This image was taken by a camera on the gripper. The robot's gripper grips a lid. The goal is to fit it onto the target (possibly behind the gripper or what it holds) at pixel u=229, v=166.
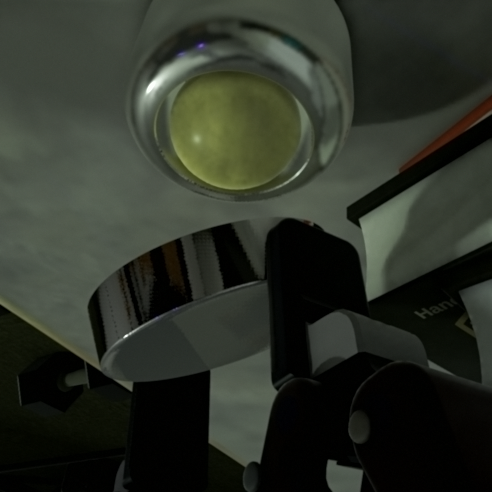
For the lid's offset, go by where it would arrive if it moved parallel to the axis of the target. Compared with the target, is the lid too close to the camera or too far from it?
Too far
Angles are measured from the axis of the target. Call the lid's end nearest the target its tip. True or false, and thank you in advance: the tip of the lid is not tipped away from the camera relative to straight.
True
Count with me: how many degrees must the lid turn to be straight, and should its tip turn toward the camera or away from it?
12 degrees, away from the camera.
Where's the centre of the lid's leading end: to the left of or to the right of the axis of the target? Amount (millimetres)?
0 mm
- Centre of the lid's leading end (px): (212, 282)
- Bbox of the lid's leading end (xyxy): [87, 217, 326, 332]
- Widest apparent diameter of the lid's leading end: 251 px
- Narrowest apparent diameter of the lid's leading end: 88 px
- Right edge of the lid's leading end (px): (324, 252)
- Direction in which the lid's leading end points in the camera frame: [-0.32, -0.87, 0.38]
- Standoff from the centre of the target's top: 42 mm
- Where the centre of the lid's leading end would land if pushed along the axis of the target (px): (228, 170)
